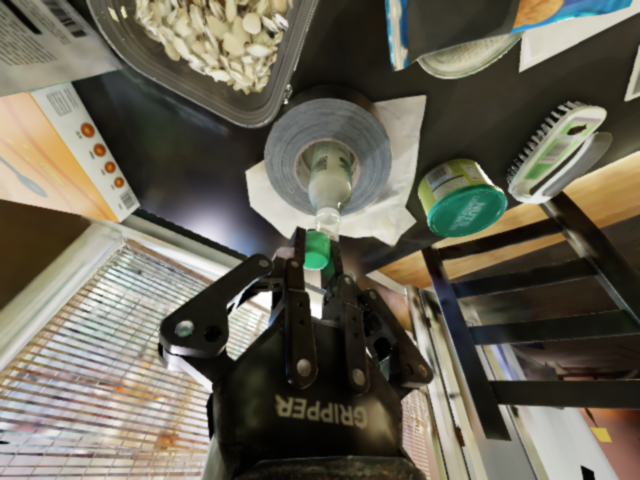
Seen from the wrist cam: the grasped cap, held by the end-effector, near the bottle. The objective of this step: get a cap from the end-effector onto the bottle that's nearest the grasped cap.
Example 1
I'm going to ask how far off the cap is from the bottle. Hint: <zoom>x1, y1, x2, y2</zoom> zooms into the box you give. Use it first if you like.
<zoom>260, 200, 360, 300</zoom>
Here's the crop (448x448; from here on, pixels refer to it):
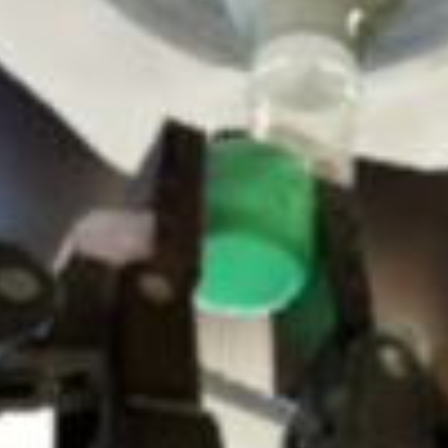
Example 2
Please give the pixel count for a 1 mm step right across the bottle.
5.2
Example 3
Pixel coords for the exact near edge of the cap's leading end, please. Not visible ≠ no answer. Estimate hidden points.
(247, 136)
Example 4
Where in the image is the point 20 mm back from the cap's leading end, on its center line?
(235, 272)
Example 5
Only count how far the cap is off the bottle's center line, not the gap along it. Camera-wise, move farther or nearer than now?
Farther
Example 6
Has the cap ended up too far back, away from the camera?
No
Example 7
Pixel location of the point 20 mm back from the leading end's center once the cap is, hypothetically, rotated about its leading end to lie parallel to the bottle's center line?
(235, 272)
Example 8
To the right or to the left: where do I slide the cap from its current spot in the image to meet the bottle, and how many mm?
To the right, 9.9 mm
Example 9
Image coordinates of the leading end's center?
(245, 182)
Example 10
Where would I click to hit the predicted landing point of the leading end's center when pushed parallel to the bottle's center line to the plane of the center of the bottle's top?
(247, 164)
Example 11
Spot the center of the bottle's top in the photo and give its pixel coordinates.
(298, 182)
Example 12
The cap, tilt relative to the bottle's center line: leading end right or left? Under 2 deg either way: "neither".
neither
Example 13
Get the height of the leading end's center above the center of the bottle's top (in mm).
4.5 mm
